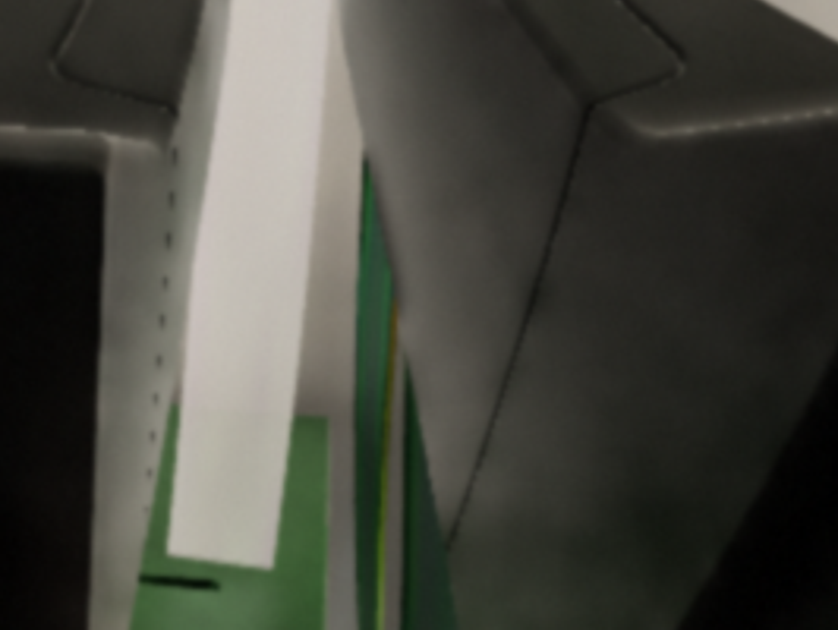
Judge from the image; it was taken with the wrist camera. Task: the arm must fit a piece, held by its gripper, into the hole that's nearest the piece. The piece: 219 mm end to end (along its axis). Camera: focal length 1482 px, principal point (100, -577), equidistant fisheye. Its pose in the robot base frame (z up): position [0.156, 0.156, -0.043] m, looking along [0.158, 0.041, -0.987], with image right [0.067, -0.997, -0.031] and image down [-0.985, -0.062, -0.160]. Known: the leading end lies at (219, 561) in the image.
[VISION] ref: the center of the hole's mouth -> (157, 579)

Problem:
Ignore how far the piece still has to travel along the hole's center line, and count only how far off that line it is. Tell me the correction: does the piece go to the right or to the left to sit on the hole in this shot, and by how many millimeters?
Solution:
To the left, 4.9 millimeters

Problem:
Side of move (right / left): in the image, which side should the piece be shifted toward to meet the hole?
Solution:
Left

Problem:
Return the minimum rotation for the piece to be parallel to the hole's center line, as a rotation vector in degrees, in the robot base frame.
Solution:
[0, 2, 1]

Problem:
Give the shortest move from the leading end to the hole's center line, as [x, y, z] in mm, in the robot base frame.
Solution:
[0.0, 5.1, 2.1]

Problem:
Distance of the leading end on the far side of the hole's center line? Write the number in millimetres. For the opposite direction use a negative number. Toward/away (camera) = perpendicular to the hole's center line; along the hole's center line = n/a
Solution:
2.5

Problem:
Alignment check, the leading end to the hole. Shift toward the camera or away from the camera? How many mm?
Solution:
toward, 2.5 mm

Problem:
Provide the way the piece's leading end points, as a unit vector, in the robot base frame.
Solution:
[-1.00, 0.01, -0.03]

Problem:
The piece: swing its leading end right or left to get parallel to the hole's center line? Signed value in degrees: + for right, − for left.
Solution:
1

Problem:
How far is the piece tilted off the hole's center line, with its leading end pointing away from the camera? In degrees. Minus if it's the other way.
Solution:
2

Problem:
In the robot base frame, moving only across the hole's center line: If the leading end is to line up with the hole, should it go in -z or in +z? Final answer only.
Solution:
+z

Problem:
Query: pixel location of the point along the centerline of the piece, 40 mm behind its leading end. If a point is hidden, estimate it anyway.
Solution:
(272, 146)

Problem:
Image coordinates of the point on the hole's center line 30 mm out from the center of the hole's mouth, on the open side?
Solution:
(188, 273)

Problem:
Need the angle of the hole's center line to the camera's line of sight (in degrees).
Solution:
55 deg

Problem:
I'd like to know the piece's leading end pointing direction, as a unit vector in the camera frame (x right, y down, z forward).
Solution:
[-0.08, 0.99, -0.13]

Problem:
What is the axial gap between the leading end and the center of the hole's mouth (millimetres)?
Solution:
0.8 mm

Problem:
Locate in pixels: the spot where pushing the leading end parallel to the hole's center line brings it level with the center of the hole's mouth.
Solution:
(218, 568)
